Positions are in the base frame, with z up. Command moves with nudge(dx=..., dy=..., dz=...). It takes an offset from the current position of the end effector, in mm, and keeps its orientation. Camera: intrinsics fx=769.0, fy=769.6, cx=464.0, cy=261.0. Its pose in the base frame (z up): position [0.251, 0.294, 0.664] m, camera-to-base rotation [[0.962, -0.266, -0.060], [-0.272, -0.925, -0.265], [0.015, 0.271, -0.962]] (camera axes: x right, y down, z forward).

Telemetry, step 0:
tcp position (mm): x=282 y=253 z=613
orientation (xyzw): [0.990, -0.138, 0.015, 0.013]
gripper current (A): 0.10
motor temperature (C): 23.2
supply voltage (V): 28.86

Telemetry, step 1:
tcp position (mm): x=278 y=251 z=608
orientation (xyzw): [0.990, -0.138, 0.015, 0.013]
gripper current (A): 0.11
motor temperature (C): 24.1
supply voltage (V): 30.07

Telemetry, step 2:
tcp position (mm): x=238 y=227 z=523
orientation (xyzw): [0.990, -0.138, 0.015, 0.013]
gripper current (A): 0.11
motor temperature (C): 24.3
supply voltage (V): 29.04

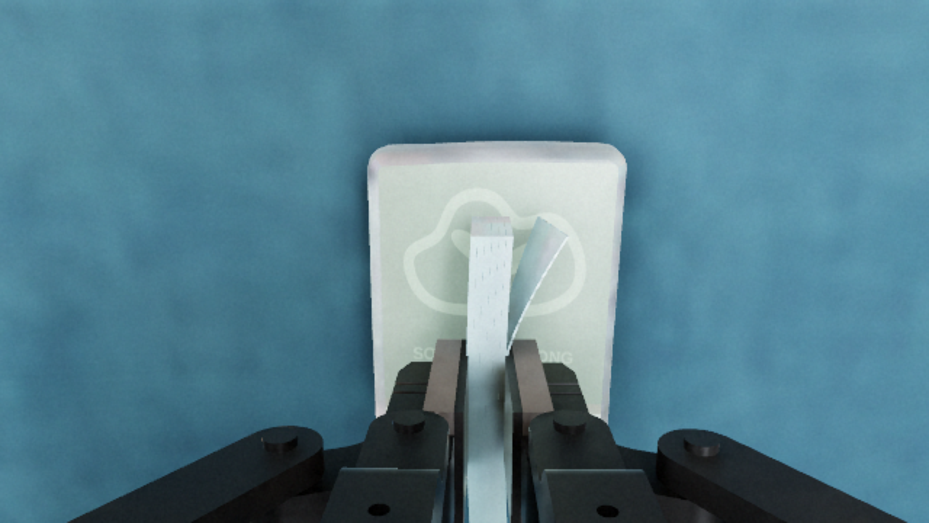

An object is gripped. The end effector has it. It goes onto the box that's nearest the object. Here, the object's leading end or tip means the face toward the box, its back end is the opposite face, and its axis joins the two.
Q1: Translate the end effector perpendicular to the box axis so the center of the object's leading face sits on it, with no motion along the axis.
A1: nudge(dx=3, dy=11, dz=0)

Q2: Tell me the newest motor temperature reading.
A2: 24.3 C

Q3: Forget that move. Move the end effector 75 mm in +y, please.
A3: nudge(dx=0, dy=75, dz=0)

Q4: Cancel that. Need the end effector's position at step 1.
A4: x=278 y=251 z=608
